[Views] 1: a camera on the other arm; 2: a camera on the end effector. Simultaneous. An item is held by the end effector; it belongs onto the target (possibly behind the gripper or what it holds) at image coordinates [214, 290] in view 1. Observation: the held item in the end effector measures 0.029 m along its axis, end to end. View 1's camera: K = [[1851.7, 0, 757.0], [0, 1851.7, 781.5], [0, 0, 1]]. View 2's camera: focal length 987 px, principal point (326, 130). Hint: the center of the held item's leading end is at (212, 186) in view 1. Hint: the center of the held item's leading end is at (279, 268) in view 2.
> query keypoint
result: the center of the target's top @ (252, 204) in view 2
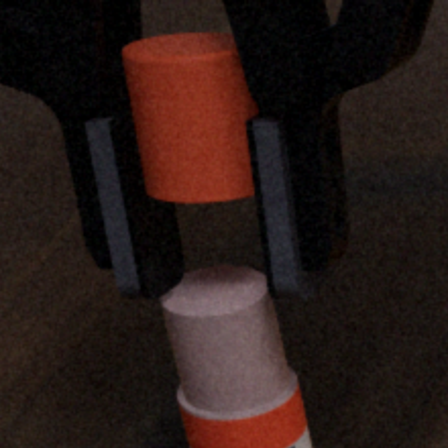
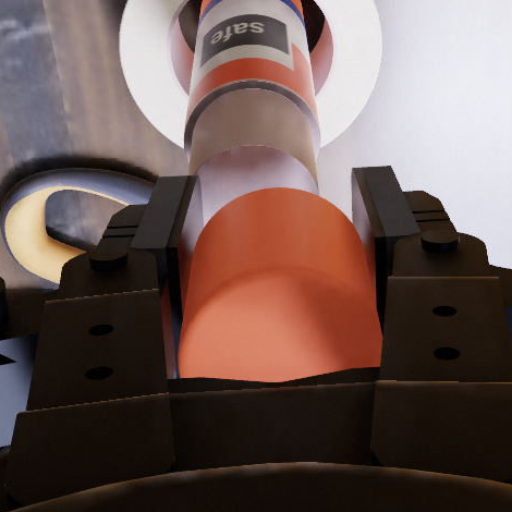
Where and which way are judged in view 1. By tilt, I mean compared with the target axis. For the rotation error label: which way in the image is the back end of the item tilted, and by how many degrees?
Right, 3.4°

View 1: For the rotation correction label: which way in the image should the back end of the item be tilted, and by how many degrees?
Left, 3.4°
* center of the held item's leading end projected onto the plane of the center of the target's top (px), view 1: (235, 286)
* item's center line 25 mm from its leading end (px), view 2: (281, 349)
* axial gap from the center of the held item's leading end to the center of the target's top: 23.0 mm
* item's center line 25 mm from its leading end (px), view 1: (191, 62)

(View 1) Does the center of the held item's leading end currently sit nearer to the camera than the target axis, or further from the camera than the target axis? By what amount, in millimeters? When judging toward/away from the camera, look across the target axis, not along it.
further, 0.2 mm
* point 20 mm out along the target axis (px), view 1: (193, 203)

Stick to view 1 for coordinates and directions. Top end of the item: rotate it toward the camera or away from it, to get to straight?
Toward
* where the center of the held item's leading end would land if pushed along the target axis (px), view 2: (275, 194)
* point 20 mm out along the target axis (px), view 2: (253, 269)

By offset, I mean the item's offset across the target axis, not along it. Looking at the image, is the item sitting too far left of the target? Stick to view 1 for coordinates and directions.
No

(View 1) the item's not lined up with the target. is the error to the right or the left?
to the right
